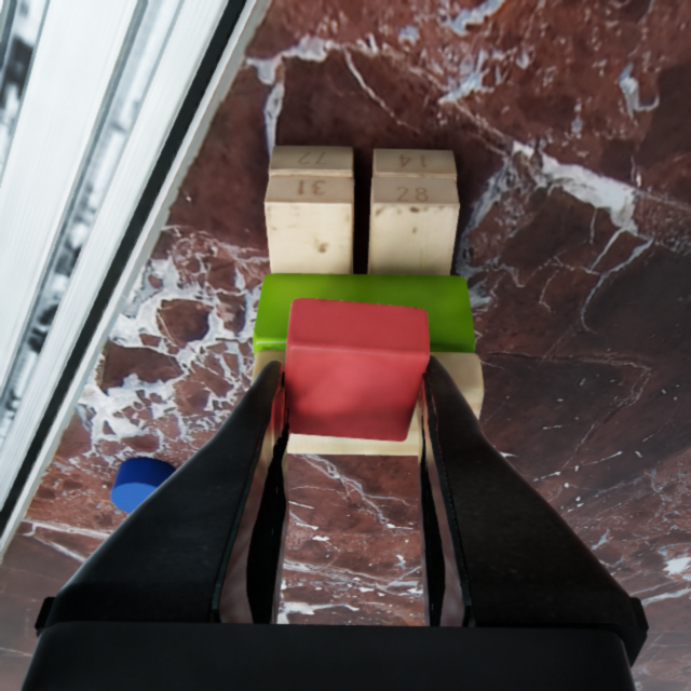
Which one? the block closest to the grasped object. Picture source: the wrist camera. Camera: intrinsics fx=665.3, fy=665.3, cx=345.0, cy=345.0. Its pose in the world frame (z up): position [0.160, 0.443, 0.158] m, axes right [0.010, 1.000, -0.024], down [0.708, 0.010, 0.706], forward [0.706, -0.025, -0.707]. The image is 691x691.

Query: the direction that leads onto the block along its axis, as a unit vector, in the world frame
[0.00, 0.00, -1.00]

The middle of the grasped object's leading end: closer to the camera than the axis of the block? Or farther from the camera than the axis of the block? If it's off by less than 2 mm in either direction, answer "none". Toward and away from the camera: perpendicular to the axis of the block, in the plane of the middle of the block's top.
closer

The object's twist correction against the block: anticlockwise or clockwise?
The twist correction is anticlockwise.

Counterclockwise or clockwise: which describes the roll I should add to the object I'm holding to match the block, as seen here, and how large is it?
Counterclockwise, 6°.

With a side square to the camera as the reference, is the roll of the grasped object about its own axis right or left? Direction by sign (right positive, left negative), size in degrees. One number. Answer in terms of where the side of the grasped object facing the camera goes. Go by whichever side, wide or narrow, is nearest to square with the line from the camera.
6

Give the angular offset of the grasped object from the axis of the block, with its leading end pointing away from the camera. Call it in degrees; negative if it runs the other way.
-1

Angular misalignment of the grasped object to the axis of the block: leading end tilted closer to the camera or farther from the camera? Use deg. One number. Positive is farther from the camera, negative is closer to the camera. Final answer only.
-1

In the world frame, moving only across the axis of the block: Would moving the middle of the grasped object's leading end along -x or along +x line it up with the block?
+x

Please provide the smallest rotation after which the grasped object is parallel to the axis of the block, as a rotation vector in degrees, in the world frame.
[0, -1, 0]

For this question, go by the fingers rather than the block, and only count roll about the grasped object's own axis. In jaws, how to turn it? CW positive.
-7°
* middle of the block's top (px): (366, 425)
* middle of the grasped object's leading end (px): (352, 349)
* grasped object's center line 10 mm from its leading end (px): (352, 381)
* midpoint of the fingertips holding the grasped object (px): (351, 381)
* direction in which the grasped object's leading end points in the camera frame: [0.02, -0.72, 0.70]
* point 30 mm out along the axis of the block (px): (366, 526)
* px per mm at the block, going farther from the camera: 2.3
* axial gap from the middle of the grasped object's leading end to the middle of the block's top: 1 mm
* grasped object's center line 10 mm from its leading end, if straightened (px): (351, 380)
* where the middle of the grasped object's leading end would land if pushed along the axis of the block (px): (352, 346)
